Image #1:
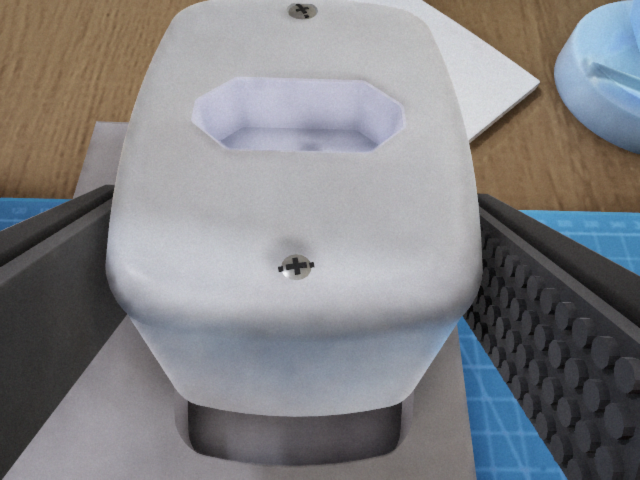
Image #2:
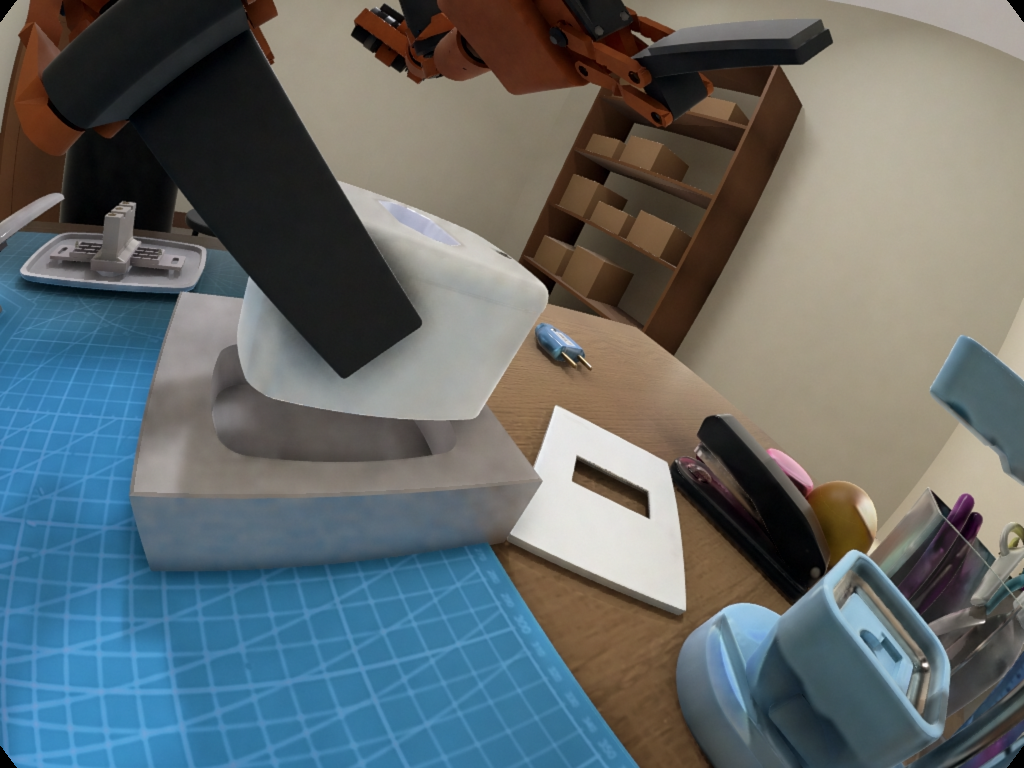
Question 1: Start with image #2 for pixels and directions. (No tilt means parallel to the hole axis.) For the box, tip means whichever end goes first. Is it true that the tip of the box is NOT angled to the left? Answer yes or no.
no

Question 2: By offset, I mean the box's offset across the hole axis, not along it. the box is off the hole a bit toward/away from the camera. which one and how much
away, 1.5 mm

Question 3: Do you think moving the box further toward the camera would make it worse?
No

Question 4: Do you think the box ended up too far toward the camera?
No

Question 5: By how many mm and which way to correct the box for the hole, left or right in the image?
5.2 mm left

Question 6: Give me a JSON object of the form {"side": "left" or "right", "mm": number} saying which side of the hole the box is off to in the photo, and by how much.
{"side": "right", "mm": 5.2}
